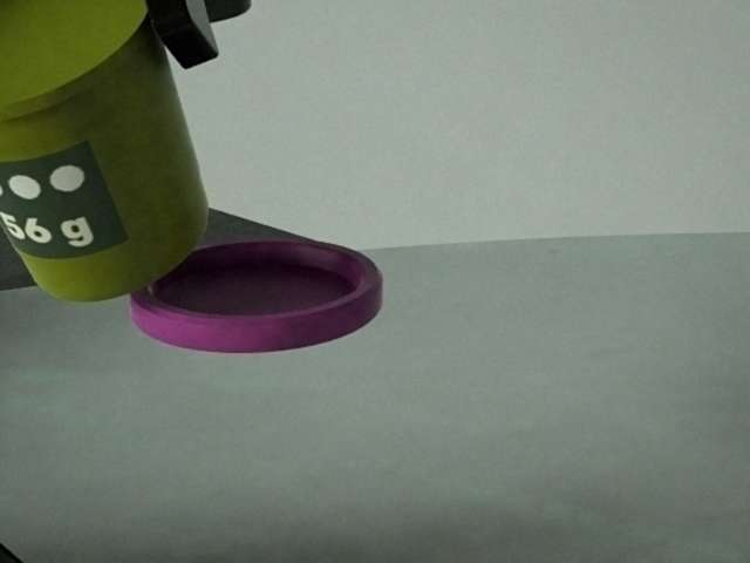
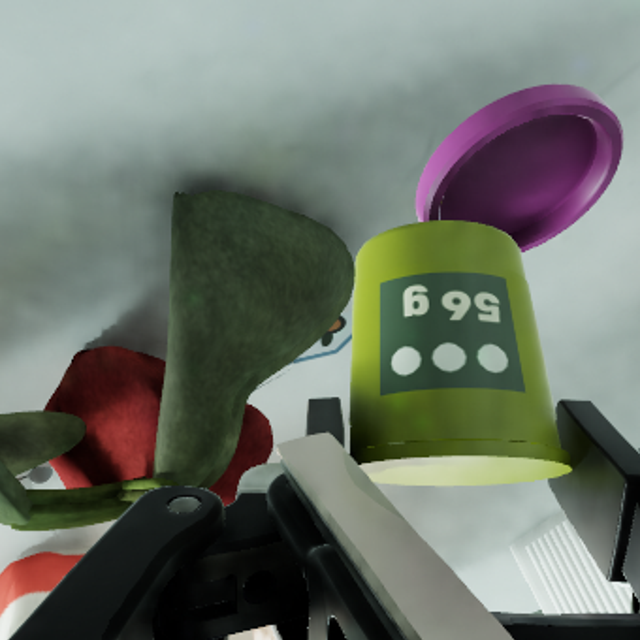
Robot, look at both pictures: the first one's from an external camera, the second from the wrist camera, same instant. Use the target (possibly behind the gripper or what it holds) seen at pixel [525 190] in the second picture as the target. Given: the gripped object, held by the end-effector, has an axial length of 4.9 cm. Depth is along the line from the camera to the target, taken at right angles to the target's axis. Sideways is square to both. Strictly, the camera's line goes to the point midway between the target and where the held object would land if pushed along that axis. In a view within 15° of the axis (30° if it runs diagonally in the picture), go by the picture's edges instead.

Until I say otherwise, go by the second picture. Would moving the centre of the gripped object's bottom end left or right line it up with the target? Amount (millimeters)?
right, 24.4 mm

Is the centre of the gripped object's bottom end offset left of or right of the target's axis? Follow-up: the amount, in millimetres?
left, 24.4 mm

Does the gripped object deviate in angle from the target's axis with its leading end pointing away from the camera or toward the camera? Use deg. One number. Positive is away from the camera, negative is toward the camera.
-8

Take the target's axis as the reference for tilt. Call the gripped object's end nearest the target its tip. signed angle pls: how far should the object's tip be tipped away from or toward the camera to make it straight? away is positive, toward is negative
+8°

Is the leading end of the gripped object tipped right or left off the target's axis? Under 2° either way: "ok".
right

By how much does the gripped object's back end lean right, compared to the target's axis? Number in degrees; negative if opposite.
-23
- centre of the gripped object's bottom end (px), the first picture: (122, 241)
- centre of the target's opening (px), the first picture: (256, 276)
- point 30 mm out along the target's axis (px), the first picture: (248, 130)
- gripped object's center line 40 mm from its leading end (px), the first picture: (42, 75)
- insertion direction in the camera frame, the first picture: [0.03, 0.94, 0.34]
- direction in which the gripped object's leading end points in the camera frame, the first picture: [0.30, 0.75, 0.59]
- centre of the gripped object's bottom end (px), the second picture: (436, 255)
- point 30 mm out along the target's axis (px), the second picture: (585, 286)
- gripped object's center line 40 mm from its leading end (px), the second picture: (443, 428)
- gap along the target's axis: 9.6 mm
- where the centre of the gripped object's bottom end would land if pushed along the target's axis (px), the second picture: (421, 225)
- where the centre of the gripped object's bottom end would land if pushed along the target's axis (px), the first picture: (125, 287)

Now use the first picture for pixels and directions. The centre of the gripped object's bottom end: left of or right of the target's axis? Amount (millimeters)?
left, 25.7 mm

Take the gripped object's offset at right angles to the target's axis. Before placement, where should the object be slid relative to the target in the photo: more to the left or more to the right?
It should be slid more to the right.
